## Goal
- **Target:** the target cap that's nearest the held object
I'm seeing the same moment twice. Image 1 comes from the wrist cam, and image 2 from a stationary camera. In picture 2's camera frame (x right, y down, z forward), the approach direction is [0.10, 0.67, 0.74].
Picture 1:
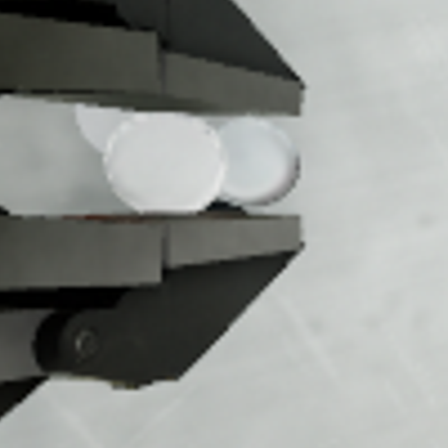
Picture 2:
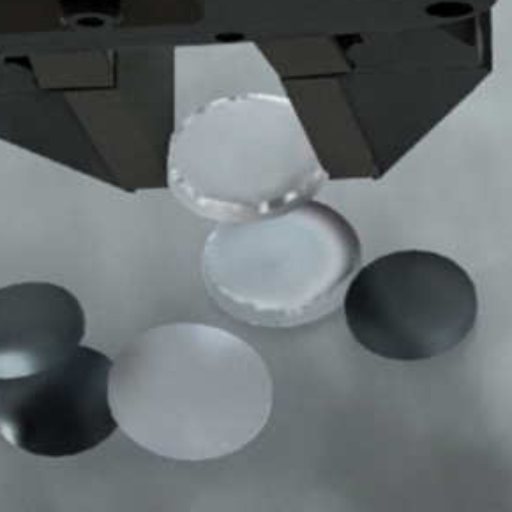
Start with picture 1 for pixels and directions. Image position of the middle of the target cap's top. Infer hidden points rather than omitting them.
(250, 163)

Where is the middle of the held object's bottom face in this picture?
(169, 163)

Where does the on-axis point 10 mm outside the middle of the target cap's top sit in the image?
(244, 165)

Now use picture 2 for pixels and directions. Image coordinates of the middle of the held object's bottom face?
(249, 164)

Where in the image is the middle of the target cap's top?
(280, 251)

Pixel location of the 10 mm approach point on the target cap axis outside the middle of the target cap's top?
(274, 195)

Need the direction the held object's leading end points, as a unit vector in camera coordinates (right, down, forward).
[0.11, 0.72, 0.69]

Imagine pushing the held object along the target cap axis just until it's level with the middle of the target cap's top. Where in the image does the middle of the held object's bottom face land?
(267, 317)

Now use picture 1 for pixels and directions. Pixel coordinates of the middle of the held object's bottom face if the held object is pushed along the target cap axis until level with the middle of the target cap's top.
(196, 157)

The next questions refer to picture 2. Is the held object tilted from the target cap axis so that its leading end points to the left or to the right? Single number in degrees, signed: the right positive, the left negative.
0

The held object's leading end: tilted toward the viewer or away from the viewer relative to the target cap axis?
toward

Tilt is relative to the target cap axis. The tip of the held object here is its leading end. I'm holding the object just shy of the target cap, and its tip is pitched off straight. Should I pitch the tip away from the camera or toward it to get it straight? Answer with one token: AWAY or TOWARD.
AWAY

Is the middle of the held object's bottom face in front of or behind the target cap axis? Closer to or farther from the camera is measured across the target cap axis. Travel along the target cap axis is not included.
in front
